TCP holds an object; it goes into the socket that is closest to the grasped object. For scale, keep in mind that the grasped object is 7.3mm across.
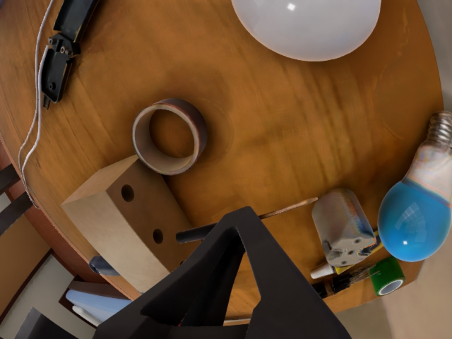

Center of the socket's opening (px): (158, 236)
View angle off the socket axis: 51 degrees
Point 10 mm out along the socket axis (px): (171, 235)

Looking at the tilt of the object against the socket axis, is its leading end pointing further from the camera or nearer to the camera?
Further

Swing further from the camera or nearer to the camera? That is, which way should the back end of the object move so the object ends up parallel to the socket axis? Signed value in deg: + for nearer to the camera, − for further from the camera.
-12
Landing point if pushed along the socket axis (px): (161, 239)
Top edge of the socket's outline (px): (157, 228)

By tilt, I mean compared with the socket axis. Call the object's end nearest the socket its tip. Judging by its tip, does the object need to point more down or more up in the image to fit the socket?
up

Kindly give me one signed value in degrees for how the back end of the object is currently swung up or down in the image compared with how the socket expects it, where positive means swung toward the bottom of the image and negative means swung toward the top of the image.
-4°
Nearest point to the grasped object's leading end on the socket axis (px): (176, 234)

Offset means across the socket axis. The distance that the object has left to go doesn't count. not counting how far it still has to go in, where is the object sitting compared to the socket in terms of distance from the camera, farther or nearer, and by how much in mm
farther, 2.4 mm

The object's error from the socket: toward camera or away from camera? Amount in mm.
Away from camera, 2.4 mm.
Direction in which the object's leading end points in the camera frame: [-0.82, 0.35, 0.44]
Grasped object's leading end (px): (179, 237)
